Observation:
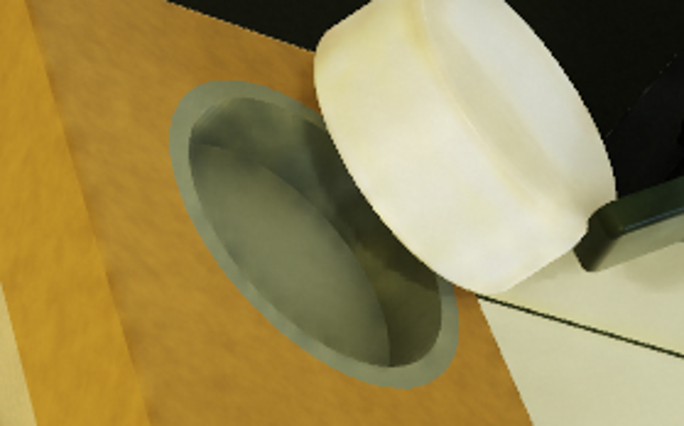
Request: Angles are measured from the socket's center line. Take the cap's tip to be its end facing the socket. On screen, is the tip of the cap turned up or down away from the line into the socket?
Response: up
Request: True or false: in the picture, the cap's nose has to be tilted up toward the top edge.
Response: False
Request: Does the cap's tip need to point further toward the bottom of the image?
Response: Yes
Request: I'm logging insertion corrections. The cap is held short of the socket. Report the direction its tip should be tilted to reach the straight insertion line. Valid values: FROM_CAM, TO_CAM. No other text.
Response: FROM_CAM
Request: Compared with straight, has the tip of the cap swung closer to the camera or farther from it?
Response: closer
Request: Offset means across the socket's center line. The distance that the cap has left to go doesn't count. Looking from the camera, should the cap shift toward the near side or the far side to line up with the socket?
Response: Near side
